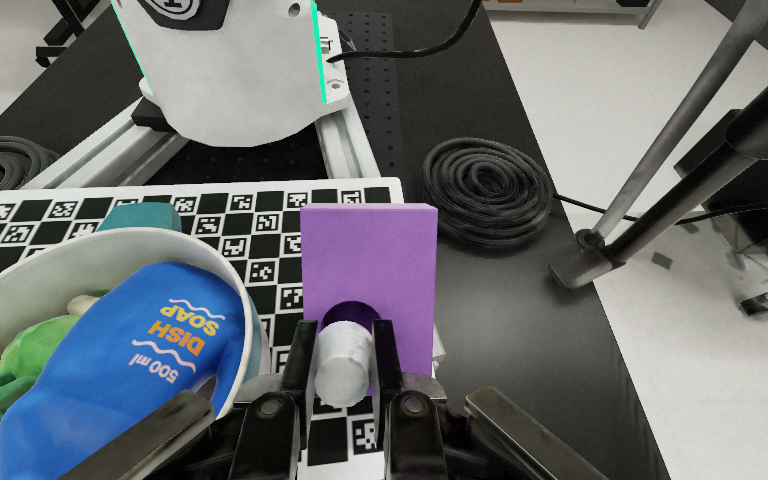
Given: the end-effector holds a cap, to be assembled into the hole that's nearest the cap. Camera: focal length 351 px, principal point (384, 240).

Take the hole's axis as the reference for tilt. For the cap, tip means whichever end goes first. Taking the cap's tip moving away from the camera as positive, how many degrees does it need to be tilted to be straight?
-3°

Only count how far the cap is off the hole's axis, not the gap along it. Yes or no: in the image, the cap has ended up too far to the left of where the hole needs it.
Yes

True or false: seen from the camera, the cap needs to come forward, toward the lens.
True
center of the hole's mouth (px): (351, 331)
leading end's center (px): (344, 350)
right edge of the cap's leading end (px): (375, 351)
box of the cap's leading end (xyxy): [313, 320, 375, 379]
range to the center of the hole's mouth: 15.3 cm
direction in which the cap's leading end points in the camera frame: [-0.08, -0.14, 0.99]
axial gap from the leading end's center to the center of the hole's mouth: 7.9 mm
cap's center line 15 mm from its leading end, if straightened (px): (342, 370)
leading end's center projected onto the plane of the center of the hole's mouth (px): (345, 341)
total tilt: 3°
